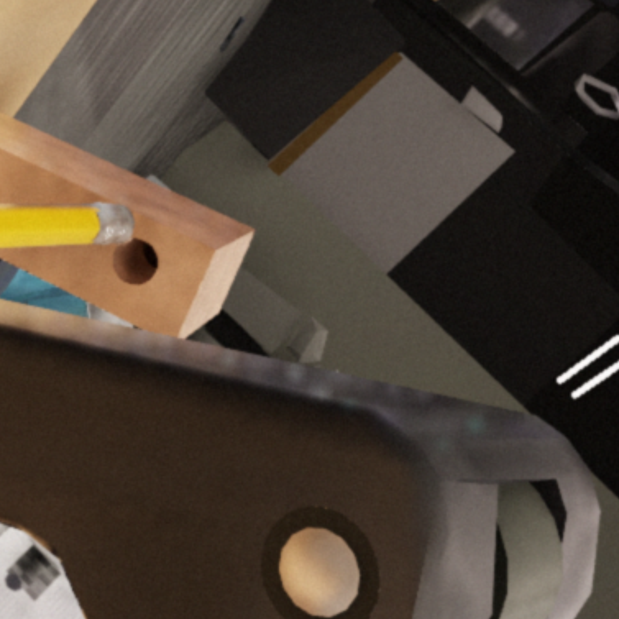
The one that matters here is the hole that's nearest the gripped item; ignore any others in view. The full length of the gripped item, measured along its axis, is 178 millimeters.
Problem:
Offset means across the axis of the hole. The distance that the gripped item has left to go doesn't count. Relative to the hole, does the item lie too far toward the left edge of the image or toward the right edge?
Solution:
It lies too far toward the left edge.
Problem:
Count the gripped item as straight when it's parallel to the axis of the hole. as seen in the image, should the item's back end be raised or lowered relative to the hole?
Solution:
it should be lowered.
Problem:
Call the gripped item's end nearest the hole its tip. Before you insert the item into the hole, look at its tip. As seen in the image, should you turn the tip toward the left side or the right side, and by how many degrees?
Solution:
The left side, 11 degrees
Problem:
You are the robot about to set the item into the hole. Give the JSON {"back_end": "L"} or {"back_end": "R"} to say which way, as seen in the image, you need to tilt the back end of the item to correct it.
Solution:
{"back_end": "R"}
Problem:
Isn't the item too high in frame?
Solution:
Yes
